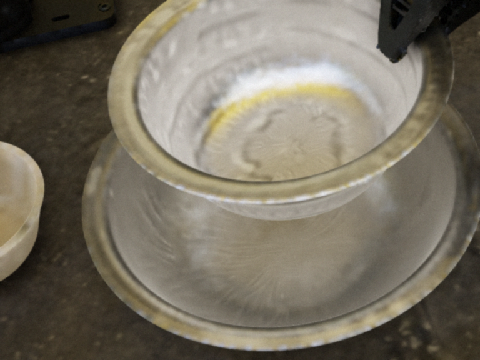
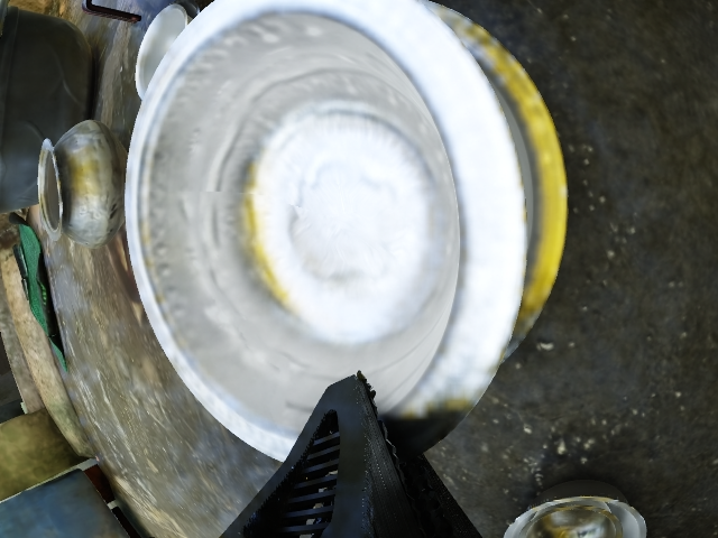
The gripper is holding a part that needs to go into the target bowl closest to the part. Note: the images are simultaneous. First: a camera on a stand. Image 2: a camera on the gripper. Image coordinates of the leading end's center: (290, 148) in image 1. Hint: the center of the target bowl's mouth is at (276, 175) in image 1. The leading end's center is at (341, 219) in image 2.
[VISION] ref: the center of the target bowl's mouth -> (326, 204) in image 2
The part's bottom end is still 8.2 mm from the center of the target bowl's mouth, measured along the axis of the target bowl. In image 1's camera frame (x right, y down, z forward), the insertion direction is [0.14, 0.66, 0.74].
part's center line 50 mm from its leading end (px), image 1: (280, 84)
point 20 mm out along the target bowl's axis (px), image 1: (272, 151)
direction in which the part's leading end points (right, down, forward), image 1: [0.15, 0.64, 0.76]
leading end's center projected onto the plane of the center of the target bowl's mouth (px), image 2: (350, 218)
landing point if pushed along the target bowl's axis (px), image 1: (291, 158)

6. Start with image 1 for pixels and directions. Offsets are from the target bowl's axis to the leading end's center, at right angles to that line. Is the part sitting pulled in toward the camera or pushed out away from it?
Pushed out away from the camera, 11.2 mm.

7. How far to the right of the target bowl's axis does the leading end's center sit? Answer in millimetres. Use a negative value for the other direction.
9.9

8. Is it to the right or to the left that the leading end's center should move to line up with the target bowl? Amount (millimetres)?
left, 9.9 mm

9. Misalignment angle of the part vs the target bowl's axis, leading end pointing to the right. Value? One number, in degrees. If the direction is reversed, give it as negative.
0.4

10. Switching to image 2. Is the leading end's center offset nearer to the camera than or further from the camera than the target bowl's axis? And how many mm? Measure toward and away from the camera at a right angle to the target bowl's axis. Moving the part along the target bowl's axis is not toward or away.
nearer, 12.9 mm

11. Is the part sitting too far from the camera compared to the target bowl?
No
